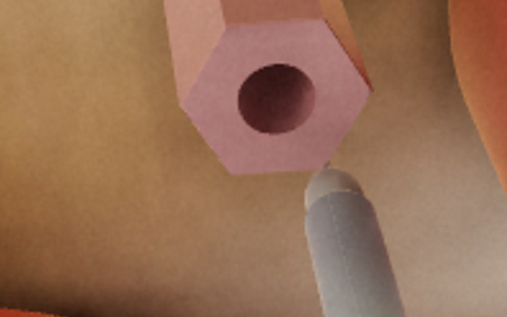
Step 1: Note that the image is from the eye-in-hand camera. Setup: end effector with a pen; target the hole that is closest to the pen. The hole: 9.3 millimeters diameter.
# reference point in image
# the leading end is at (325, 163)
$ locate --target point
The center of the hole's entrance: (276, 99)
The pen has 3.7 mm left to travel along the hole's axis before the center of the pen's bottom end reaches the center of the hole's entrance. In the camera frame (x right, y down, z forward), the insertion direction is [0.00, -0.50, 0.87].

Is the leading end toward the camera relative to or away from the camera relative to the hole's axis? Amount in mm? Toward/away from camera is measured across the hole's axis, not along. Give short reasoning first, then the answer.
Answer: Leading end at (325, 163), hole at (276, 99)
Gap along the axis ≈ 3.7 mm
Pushed straight in, it lands at (321, 148)
Its miss has a component of 59.2 px away from the camera
Scale that way ≈ 7.42 px/mm
Offset = 59.2 / 7.42 = 8.0 mm
So: 8.0 mm away
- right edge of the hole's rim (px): (314, 89)
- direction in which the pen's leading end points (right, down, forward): [0.01, -0.50, 0.87]
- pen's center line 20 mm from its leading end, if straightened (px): (349, 248)
